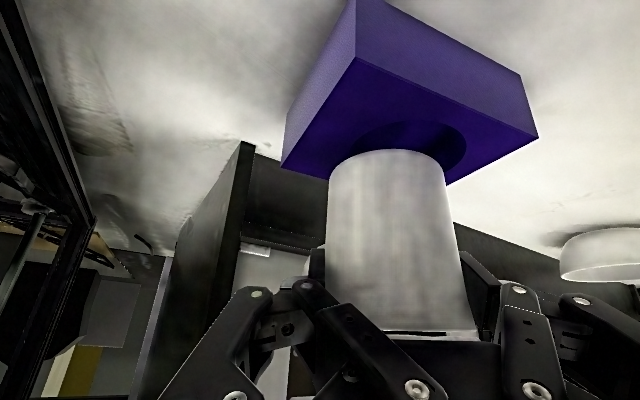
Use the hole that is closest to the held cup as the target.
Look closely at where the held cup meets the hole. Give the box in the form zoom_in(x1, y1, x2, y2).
zoom_in(250, 40, 610, 400)
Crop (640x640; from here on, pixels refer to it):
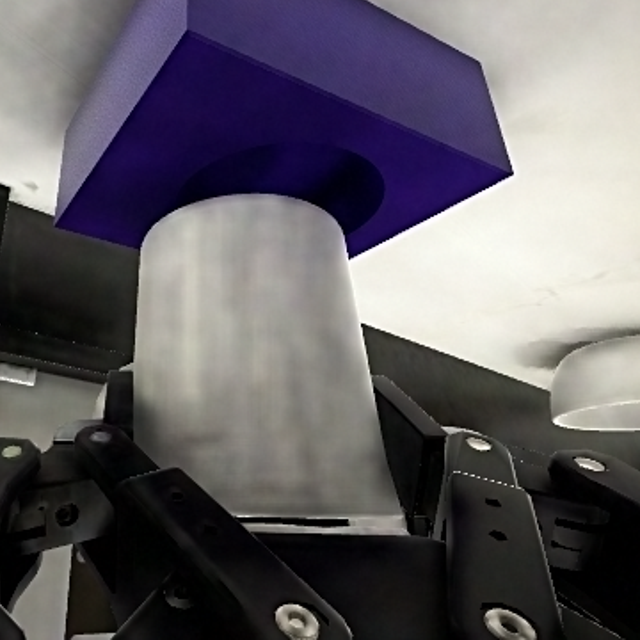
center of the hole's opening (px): [274, 208]
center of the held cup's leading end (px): [237, 239]
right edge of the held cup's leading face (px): [335, 230]
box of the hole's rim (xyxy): [174, 142, 384, 255]
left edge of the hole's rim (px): [175, 216]
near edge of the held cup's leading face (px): [231, 190]
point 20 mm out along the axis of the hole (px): [278, 262]
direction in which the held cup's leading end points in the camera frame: [0.03, -0.92, 0.38]
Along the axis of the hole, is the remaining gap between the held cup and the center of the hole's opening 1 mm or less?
no
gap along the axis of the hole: 10.8 mm
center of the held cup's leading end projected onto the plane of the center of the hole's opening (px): [236, 211]
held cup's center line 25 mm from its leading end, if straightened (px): [240, 311]
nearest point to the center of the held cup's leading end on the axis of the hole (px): [276, 237]
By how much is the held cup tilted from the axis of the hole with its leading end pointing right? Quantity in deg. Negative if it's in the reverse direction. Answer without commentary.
-1
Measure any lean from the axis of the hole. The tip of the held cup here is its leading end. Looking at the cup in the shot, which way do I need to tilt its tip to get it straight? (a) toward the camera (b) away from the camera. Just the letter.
b
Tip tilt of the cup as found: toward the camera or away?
As found, the tip is tilted 2° toward the camera.
